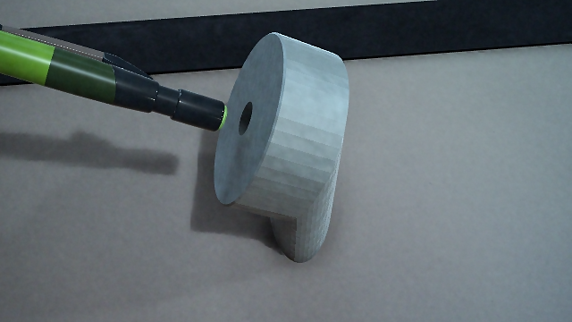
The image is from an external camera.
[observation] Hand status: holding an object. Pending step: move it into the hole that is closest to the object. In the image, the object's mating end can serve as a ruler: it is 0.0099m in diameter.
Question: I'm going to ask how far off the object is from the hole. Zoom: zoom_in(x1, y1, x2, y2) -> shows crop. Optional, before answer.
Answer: zoom_in(100, 40, 290, 230)
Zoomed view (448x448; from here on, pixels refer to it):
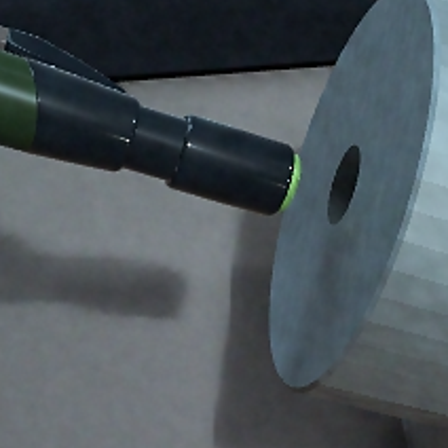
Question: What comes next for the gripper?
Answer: Move the object 1.9 mm up in the image and 1.3 mm farther from the camera. Then guide it straight in.
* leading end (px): x=293, y=185
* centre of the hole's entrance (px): x=343, y=184
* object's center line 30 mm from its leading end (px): x=66, y=117
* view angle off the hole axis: 74°
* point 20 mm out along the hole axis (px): x=200, y=141
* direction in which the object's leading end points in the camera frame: [0.90, 0.25, 0.36]
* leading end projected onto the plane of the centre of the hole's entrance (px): x=342, y=199
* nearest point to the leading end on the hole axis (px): x=295, y=170
